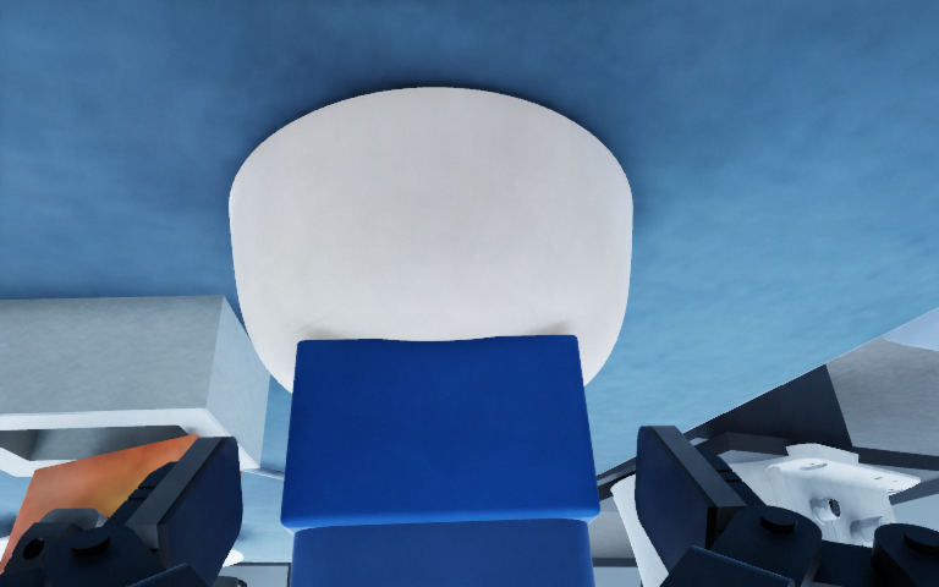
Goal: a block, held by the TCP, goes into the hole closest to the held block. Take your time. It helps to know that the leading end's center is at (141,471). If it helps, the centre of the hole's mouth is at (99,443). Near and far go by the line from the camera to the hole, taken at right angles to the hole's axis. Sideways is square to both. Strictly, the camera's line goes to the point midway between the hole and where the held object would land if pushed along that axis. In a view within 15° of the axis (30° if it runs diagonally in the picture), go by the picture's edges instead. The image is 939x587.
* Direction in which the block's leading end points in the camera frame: [-0.09, -0.74, 0.66]
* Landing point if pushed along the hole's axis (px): (146,449)
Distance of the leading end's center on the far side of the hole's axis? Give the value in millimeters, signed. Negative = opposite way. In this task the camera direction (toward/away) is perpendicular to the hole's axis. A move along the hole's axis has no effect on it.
1
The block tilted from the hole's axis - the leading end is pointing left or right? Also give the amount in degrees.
Right, 3°
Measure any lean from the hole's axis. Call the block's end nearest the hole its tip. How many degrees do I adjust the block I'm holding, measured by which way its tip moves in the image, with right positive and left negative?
-3°
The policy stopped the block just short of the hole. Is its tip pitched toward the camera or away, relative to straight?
Its tip is pitched away from the camera.
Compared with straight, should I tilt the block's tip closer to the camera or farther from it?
Closer to the camera.
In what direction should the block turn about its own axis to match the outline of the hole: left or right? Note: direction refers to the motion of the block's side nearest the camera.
Right
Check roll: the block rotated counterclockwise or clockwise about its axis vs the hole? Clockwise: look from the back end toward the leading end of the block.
Counterclockwise
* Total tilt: 13°
